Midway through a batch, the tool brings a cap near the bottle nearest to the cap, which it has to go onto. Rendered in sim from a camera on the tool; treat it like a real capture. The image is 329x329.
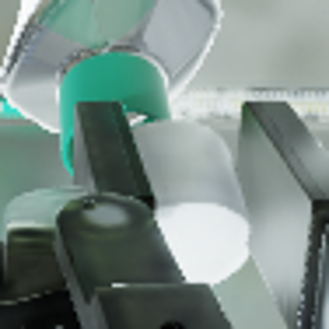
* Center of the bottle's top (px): x=118, y=151
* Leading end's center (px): x=160, y=168
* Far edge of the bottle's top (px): x=124, y=191
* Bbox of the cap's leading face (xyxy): [92, 118, 229, 213]
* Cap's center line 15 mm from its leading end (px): x=178, y=236
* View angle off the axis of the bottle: 44°
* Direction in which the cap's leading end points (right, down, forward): [-0.06, -0.68, 0.73]
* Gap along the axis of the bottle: 6.3 mm
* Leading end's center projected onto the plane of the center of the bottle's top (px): x=157, y=143
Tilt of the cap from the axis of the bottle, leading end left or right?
Left
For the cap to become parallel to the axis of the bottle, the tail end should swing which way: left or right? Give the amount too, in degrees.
Left, 4°
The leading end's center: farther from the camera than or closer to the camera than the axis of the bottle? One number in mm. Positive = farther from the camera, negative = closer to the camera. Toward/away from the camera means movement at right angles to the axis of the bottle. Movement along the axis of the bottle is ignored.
-0.8
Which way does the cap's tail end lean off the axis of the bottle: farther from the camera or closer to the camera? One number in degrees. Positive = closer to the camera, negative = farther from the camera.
-3
